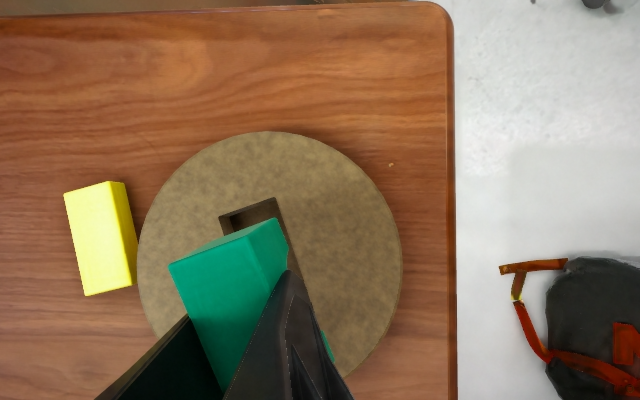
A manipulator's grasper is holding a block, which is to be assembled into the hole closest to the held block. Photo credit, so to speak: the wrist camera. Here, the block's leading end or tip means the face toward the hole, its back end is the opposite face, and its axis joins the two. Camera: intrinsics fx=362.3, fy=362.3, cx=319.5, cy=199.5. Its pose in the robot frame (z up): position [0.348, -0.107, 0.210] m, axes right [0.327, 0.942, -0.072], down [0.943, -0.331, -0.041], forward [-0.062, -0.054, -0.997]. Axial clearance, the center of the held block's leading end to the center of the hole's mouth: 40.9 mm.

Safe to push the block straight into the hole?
Not yet. Swing the block's back end 6° right and 11° up in the image, pivoting on its leading end. Shift the block 1.19 cm left and 0.78 cm up in the image. Then guide it straight in.

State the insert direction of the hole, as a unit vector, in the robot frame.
[0.00, 0.00, -1.00]

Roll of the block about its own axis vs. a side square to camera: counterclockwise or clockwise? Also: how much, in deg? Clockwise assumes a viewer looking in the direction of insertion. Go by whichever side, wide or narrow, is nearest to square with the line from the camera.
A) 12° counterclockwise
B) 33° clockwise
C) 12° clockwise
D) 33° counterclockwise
B

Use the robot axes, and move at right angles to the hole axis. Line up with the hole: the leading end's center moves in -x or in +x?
-x

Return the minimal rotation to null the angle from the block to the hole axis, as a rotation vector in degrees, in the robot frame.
[-10, -8, 0]

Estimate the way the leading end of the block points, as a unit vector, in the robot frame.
[-0.14, 0.16, -0.98]

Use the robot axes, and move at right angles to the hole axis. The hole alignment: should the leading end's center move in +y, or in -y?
-y
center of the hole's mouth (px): (265, 265)
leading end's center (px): (272, 300)
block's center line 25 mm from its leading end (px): (248, 333)
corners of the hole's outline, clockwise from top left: (217, 216), (275, 196), (315, 315), (256, 334)
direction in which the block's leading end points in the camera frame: [0.18, -0.15, 0.97]
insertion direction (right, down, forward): [0.07, 0.04, 1.00]
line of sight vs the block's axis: 30°
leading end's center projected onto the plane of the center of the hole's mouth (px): (289, 281)
